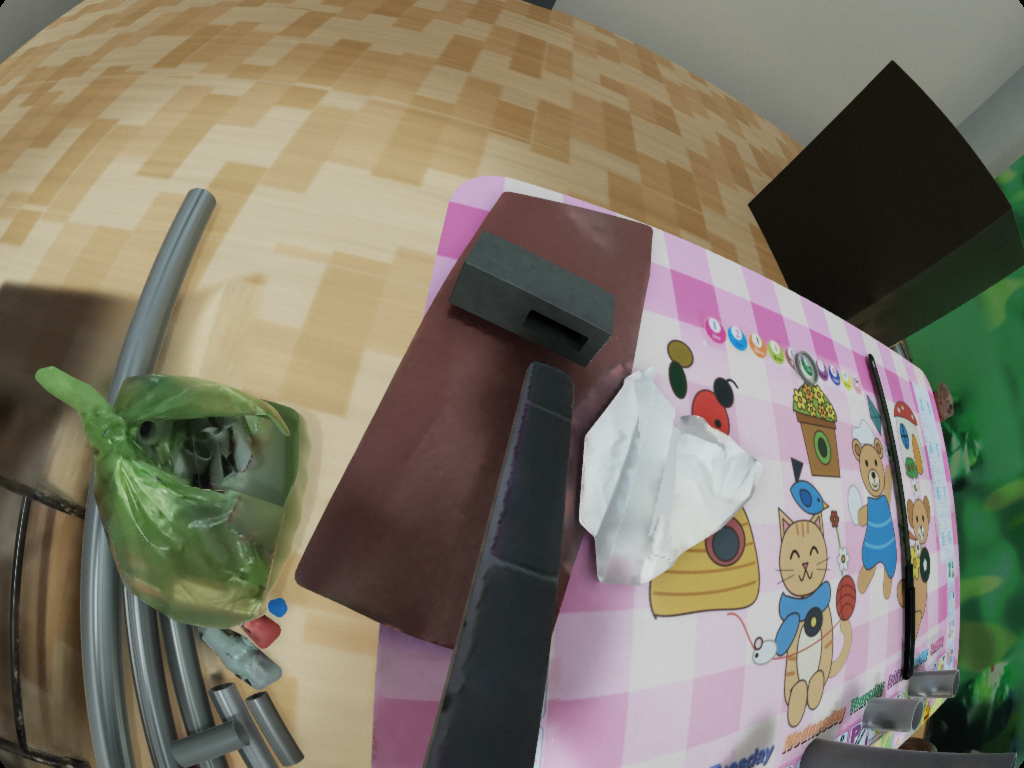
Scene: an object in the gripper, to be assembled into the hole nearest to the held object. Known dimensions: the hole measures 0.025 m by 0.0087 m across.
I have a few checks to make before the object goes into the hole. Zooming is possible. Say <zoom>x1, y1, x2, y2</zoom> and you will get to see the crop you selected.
<zoom>400, 270, 680, 550</zoom>
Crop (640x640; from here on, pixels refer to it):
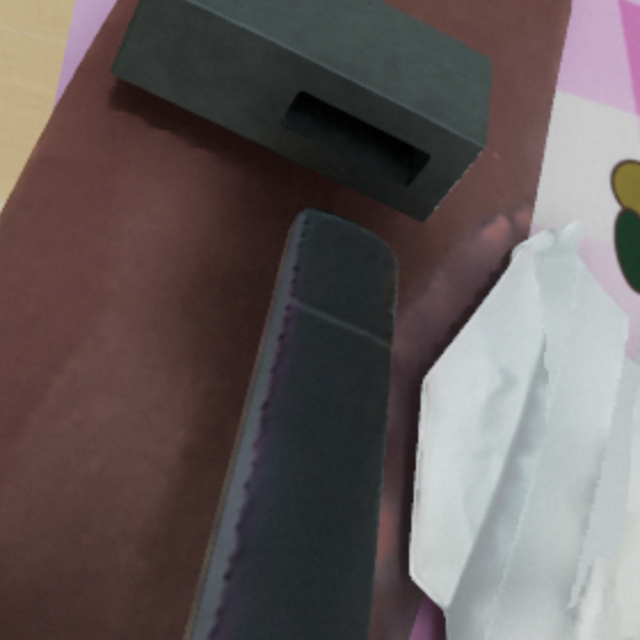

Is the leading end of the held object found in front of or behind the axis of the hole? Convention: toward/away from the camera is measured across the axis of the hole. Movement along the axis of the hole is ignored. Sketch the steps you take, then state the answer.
Leading end at (348, 227), hole at (355, 140)
Gap along the axis ≈ 4.0 mm
Pushed straight in, it lands at (351, 212)
Its miss has a component of 70.9 px away from the viewer
Scale that way ≈ 4.32 px/mm
Offset = 70.9 / 4.32 = 16.4 mm
Answer: behind

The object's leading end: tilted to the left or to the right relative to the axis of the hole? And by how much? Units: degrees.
left, 2 degrees

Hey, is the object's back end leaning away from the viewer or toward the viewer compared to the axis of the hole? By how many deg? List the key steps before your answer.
Leading end at (348, 227)
50 mm back along its center line: (320, 405)
If it were straight, that would be at (293, 464)
The difference has a component of 52.5 px toward the viewer
At about 3.96 px/mm, that's 52.5 / 3.96 = 13.3 mm
Its back end leans asin(13.3 / 50) = 15° that way, so its leading end points away from the viewer
Answer: toward, 15 degrees

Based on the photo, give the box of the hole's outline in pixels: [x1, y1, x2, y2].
[278, 89, 432, 188]

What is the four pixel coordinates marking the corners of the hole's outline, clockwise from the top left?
(299, 89), (432, 155), (407, 188), (278, 125)

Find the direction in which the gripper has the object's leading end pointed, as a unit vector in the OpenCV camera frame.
[0.15, -0.51, 0.85]

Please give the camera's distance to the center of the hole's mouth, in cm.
16.9 cm

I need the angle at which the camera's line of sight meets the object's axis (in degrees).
29 degrees
